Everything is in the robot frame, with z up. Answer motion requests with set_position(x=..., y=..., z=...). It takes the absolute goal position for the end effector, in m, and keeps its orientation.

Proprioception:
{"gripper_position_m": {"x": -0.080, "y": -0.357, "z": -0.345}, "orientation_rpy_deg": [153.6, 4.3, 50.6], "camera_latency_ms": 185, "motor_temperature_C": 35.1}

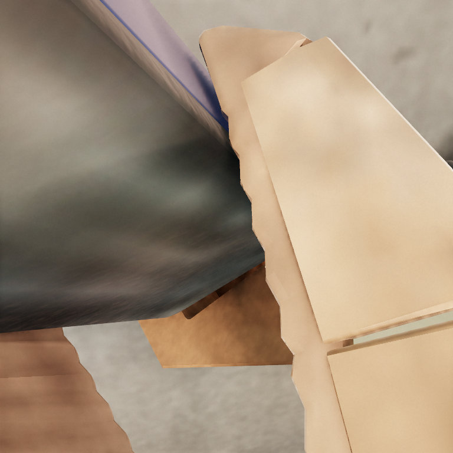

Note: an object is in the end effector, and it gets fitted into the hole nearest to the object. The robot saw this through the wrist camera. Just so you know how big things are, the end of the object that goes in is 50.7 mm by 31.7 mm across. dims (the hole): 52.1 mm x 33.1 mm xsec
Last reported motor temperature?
35.1 C
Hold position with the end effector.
set_position(x=-0.080, y=-0.357, z=-0.345)
